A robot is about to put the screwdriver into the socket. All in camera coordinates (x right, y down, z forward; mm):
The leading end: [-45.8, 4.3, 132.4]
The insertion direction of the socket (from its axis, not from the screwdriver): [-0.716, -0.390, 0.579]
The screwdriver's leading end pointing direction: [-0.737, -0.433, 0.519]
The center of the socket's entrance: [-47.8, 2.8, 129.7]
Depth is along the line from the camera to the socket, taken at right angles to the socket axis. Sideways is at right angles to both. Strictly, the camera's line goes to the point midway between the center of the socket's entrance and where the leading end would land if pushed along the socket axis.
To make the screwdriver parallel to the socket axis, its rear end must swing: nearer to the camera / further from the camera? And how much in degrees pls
nearer, 4 degrees
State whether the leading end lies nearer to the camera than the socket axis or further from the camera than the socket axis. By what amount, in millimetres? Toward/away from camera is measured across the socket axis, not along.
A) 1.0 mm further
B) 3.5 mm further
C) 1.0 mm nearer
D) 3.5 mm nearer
B
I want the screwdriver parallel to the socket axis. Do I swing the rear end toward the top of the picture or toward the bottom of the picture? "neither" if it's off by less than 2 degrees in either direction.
neither
